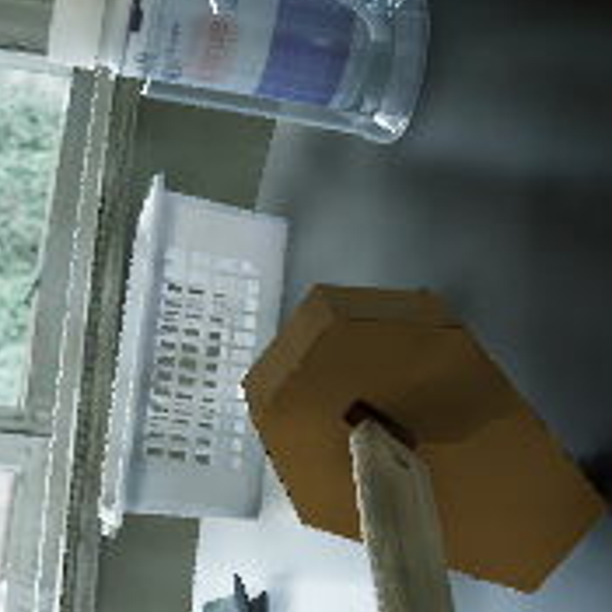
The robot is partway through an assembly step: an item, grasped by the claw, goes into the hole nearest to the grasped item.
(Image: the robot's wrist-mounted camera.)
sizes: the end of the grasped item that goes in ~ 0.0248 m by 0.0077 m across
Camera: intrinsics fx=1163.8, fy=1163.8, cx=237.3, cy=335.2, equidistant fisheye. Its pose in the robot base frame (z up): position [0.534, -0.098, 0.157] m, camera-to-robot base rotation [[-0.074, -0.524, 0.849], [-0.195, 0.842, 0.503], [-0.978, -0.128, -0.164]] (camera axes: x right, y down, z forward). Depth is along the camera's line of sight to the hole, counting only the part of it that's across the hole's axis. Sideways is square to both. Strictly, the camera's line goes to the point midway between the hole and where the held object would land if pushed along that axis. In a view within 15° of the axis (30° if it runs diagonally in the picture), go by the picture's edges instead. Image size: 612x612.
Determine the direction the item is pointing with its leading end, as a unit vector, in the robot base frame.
[0.96, 0.20, -0.19]
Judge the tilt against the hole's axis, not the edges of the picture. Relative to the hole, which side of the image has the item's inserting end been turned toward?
Right
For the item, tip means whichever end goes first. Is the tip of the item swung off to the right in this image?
Yes.
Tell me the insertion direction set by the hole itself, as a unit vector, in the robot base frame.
[0.98, 0.18, 0.00]
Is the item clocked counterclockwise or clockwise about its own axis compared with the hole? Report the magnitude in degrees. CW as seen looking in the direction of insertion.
2° clockwise
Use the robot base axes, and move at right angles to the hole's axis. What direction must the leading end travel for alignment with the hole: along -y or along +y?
-y
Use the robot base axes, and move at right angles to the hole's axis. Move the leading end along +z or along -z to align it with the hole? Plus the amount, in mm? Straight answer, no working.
0.6 mm +z
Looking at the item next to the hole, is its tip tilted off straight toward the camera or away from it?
Its tip is tilted off away from the camera.
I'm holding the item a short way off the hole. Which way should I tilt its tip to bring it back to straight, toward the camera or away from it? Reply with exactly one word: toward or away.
toward
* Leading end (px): (388, 447)
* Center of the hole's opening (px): (382, 429)
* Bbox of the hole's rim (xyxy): [340, 396, 423, 460]
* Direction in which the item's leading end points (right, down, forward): [0.07, -0.31, 0.95]
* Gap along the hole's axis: 8.1 mm
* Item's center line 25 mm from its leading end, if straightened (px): (409, 488)
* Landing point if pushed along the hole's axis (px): (382, 435)
